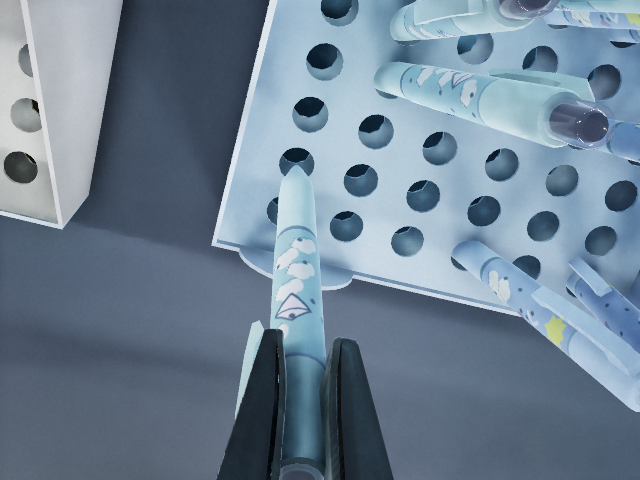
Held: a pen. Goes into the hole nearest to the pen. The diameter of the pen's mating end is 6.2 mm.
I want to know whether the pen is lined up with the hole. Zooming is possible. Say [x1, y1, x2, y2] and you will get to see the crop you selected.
[260, 110, 360, 210]
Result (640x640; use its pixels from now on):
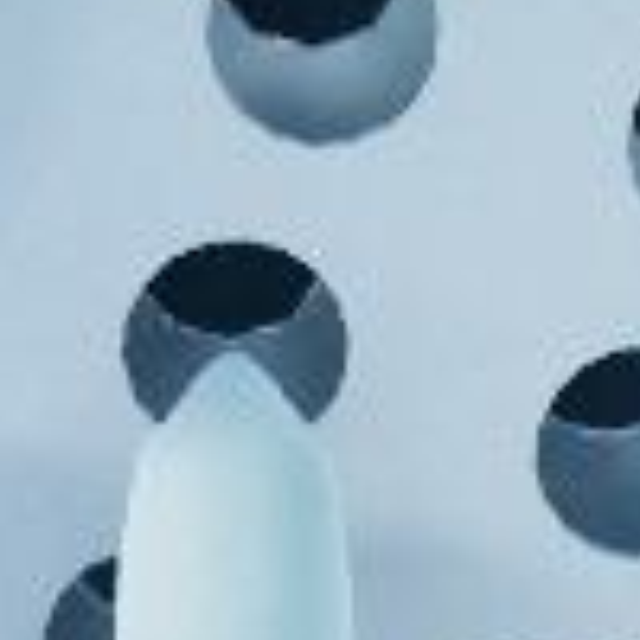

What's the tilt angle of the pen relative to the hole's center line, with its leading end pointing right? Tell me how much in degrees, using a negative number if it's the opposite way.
0

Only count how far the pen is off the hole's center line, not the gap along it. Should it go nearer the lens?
No

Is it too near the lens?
Yes

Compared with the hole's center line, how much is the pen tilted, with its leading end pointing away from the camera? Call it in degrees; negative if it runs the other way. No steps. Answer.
-6

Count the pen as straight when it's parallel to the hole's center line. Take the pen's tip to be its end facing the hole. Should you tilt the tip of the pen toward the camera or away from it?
away

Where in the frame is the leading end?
(233, 374)

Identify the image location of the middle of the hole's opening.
(235, 349)

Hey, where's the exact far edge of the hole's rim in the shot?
(235, 459)

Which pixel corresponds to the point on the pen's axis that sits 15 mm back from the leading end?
(233, 497)

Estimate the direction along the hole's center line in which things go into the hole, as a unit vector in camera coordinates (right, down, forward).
[-0.03, -0.38, 0.92]

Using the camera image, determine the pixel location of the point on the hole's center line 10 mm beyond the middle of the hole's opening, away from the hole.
(235, 406)

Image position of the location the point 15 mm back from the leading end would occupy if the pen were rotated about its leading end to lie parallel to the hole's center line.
(233, 467)
